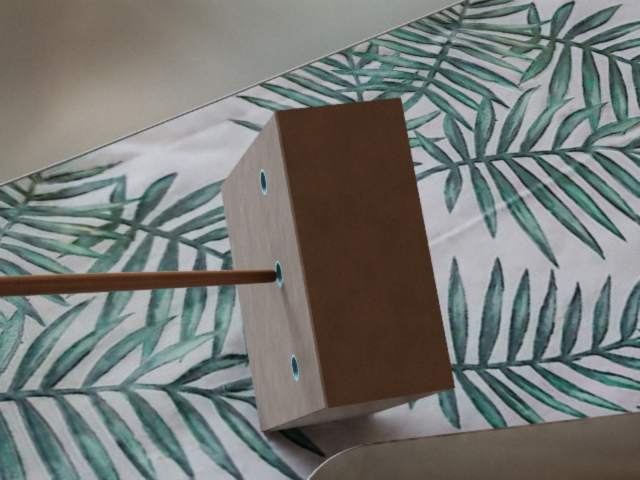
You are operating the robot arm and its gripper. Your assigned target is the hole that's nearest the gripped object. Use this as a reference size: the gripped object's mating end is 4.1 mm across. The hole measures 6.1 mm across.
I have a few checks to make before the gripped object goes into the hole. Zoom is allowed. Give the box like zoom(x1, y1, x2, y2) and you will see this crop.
zoom(210, 220, 330, 340)
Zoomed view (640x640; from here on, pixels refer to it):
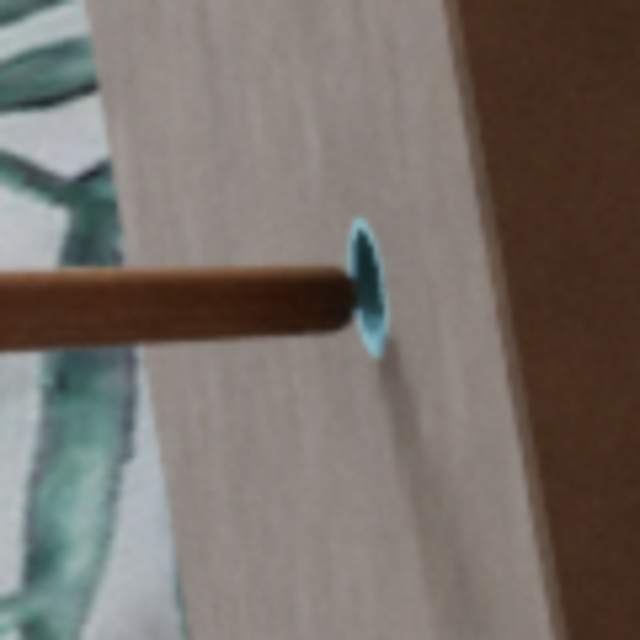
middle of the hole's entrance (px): (368, 287)
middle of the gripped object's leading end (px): (350, 298)
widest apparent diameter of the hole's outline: 117 px
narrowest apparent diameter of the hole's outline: 27 px
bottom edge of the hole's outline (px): (375, 345)
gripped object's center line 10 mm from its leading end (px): (177, 305)
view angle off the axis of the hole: 77°
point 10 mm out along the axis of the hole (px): (184, 312)
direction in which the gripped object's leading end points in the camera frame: [0.89, -0.02, 0.46]
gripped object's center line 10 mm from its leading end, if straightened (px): (166, 323)
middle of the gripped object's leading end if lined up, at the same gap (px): (348, 289)
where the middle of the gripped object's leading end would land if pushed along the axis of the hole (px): (369, 295)
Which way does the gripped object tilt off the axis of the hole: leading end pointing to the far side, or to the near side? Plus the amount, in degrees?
13° to the far side
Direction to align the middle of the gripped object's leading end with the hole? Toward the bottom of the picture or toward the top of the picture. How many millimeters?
0 mm
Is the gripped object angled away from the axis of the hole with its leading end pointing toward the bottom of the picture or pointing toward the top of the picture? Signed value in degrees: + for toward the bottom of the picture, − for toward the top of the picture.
5
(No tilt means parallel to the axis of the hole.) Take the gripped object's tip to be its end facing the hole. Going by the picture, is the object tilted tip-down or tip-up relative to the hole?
tip-down
